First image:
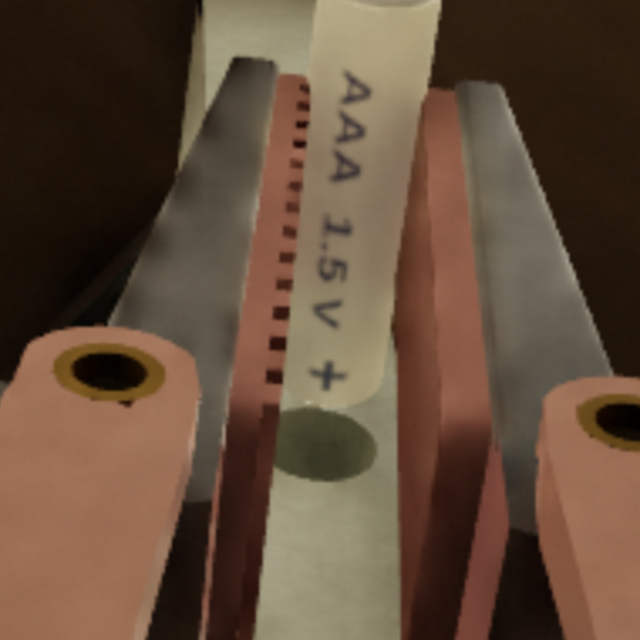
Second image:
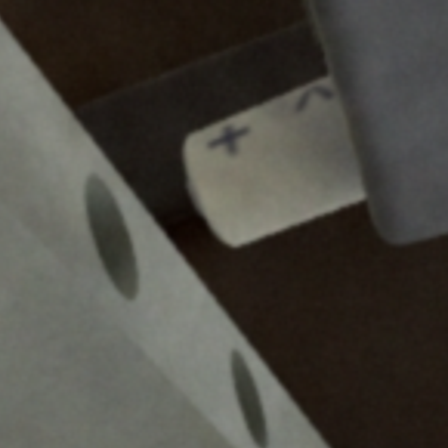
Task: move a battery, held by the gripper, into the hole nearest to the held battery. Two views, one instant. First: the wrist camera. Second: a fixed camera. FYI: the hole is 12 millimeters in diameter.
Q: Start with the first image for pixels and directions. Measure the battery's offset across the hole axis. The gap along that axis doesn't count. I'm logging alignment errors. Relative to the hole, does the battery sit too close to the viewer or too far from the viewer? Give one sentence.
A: It sits too close to the viewer.
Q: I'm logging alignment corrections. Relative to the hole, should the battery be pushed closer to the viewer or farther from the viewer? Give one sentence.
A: It should be pushed farther from the viewer.
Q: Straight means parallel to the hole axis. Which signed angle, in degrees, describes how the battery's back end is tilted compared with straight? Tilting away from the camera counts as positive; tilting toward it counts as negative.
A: -4°
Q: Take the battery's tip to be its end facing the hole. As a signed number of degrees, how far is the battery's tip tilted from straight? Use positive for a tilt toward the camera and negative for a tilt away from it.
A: -4°
